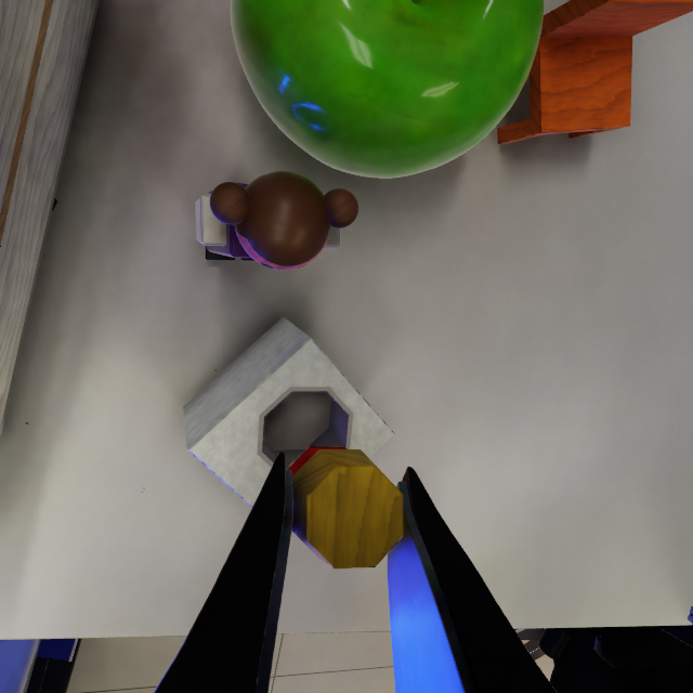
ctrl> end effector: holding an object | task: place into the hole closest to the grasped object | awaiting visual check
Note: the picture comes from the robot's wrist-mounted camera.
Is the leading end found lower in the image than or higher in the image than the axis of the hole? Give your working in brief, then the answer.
Leading end at (324, 488), hole at (306, 433)
Gap along the axis ≈ 33.3 mm
Pushed straight in, it lands at (294, 439)
Its miss has a component of 5.2 px down in the image
Scale that way ≈ 3.02 px/mm
Offset = 5.2 / 3.02 = 1.7 mm
=> Lower

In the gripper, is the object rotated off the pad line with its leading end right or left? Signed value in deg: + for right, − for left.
0

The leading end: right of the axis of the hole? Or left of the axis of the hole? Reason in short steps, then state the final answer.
Leading end at (324, 488), hole at (306, 433)
Gap along the axis ≈ 33.3 mm
Pushed straight in, it lands at (294, 439)
Its miss has a component of 11.7 px left
Scale that way ≈ 3.16 px/mm
Offset = 11.7 / 3.16 = 3.7 mm
=> Left

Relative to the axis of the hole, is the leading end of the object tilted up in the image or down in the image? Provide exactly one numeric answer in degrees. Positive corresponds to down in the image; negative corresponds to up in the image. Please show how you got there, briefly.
Leading end at (324, 488)
30 mm back along its center line: (348, 509)
If it were straight, that would be at (366, 558)
The difference has a component of 46.0 px up in the image
At about 4.55 px/mm, that's 46.0 / 4.55 = 10.1 mm
Its back end leans asin(10.1 / 30) = 20° that way, so its leading end points down in the image
=> +20

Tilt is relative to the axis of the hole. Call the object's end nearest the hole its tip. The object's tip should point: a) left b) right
a
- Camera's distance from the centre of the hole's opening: 16.6 cm
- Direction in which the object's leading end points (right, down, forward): [-0.20, 0.13, 0.97]
